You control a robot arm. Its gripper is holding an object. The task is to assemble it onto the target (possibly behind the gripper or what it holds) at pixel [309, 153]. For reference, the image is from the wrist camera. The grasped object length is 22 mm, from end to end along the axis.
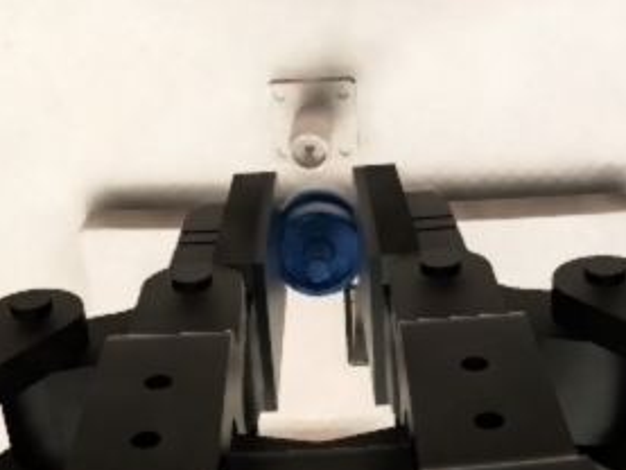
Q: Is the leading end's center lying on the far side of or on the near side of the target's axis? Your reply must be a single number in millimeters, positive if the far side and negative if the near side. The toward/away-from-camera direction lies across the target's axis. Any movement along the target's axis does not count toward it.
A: +1.9
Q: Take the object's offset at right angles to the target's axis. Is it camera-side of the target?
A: No.
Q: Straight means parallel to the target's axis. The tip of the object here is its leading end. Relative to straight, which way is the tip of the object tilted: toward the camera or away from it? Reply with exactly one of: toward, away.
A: away
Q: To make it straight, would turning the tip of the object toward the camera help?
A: Yes
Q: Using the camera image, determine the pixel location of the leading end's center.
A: [319, 227]
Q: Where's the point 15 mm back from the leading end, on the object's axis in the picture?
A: [319, 254]
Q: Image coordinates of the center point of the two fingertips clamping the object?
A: [319, 243]
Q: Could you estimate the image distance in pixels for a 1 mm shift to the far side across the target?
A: 4.9
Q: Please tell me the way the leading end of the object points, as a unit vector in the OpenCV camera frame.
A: [0.01, -0.08, 1.00]
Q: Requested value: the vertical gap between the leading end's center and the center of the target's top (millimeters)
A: 24.5
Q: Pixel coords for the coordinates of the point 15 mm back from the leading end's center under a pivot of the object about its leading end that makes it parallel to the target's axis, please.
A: [314, 275]
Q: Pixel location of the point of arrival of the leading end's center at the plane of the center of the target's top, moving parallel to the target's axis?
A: [325, 164]
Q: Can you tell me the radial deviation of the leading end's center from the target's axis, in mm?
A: 3.7
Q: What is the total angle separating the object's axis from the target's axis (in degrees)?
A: 14
